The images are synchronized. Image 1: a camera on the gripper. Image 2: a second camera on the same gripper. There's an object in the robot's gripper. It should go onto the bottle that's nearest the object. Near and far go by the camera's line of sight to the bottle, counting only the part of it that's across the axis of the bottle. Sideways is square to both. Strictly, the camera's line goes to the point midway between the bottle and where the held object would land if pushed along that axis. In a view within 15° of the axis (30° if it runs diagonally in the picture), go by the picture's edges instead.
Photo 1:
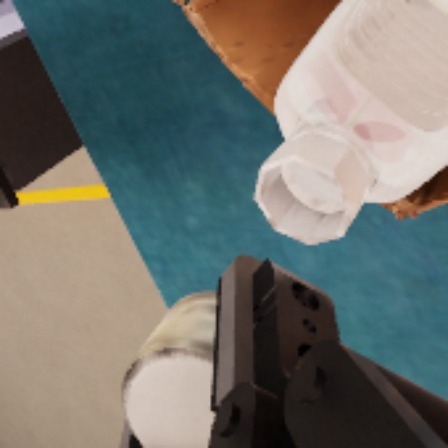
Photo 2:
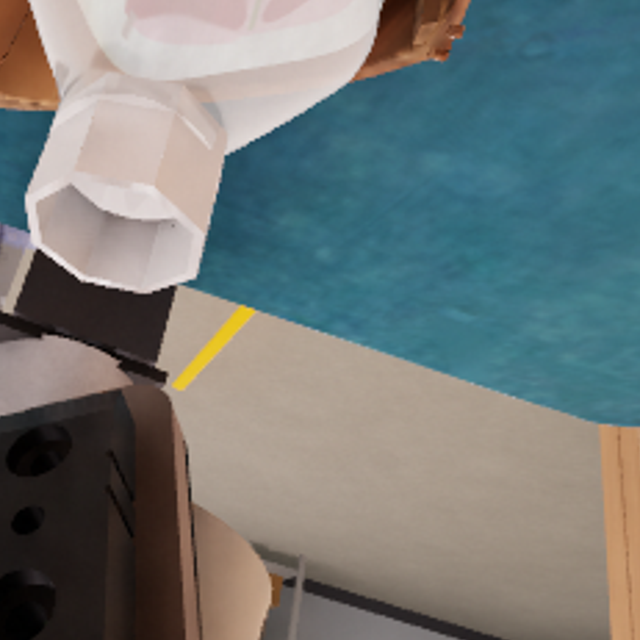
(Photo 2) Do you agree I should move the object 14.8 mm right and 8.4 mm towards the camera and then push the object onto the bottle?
No. That move goes the wrong way. Tilt the object's back end 8° right and 17° away from the camera, pivoting on its leading end. Move the object 14.8 mm left and 8.4 mm towards the camera. Then push it straight on.
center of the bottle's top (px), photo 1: [300, 201]
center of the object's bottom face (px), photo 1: [225, 356]
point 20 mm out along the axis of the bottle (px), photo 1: [265, 247]
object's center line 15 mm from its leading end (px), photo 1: [202, 398]
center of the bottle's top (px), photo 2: [111, 239]
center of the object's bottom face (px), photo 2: [140, 557]
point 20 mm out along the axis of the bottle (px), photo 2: [71, 363]
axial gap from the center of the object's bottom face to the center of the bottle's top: 39.2 mm
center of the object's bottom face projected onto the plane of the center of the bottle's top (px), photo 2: [202, 298]
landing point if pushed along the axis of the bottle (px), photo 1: [297, 253]
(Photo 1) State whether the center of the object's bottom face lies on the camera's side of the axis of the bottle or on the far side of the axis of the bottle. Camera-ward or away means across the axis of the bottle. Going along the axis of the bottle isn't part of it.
far side
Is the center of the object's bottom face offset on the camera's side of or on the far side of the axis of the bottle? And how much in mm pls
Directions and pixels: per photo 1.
15.5 mm to the far side
